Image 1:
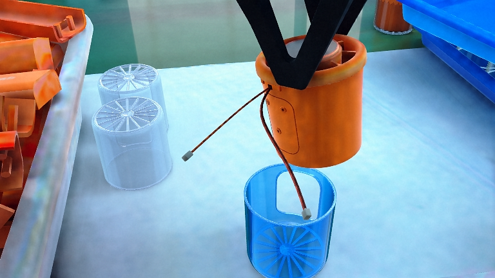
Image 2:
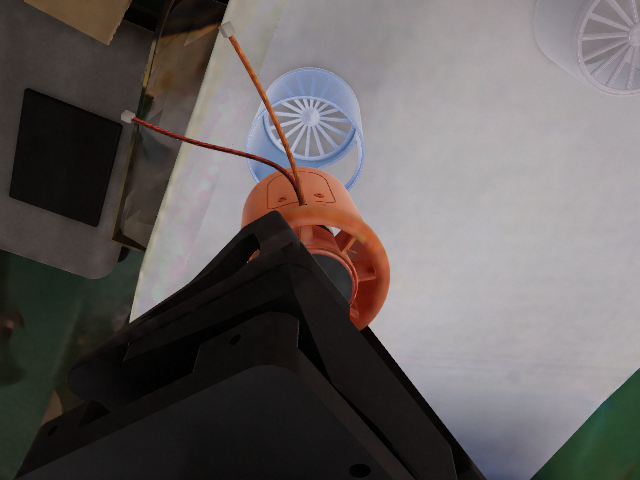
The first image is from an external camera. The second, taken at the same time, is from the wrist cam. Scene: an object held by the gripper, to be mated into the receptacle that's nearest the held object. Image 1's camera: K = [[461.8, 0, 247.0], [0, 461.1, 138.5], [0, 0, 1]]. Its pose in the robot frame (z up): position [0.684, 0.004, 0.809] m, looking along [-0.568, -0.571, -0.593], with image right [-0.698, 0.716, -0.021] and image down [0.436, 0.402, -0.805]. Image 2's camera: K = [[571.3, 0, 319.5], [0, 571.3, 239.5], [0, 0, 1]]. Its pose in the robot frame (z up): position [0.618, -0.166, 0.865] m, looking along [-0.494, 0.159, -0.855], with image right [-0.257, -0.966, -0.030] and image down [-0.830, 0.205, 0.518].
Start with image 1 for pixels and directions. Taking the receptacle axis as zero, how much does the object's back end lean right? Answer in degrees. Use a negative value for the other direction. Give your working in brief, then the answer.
Leading end at (318, 143)
30 mm back along its center line: (313, 97)
If it were straight, that would be at (321, 99)
The difference has a component of 8.2 px left
At about 1.86 px/mm, that's 8.2 / 1.86 = 4.4 mm
Its back end leans asin(4.4 / 30) = 8° that way, so its leading end points right
So: -8

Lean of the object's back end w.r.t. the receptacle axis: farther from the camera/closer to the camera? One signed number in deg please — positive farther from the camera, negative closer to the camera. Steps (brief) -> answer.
Leading end at (318, 143)
30 mm back along its center line: (313, 97)
If it were straight, that would be at (321, 99)
The difference has a component of 1.8 px farther from the camera
At about 0.95 px/mm, that's 1.8 / 0.95 = 1.9 mm
Its back end leans asin(1.9 / 30) = 4° that way, so its leading end points closer to the camera
So: 4

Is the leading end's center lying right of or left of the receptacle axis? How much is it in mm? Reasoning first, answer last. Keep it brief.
Leading end at (318, 143), receptacle at (289, 192)
Gap along the axis ≈ 30.6 mm
Pushed straight in, it lands at (314, 183)
Its miss has a component of 24.2 px right
Scale that way ≈ 1.64 px/mm
Offset = 24.2 / 1.64 = 14.8 mm
So: 14.8 mm right

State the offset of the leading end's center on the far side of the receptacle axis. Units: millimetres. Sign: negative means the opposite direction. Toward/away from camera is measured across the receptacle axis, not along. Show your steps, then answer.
Image 1: leading end at (318, 143), receptacle at (289, 192)
Image 2: leading end at (298, 219), receptacle at (305, 154)
Let g be the gap along the axis, d the offset away from image 1's camera, and s the offset to the right in image 1
s ≈ 14.7 mm
In image 1 it looks 28.8 mm out along the axis: 0.73 g + 0.68 d - 0.02 s = 28.8
In image 2 it looks 1.0 mm across the axis (right is positive): 0.86 d - 0.51 s = 1.0
Solving: g = 30.7 mm, d = 9.9 mm
So: 9.9
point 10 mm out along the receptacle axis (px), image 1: (290, 179)
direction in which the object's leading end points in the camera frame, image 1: [0.16, 0.84, 0.52]
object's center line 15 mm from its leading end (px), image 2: (301, 234)
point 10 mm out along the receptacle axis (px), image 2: (304, 163)
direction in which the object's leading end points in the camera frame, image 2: [-0.11, -0.45, 0.89]
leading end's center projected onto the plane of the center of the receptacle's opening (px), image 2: (302, 188)
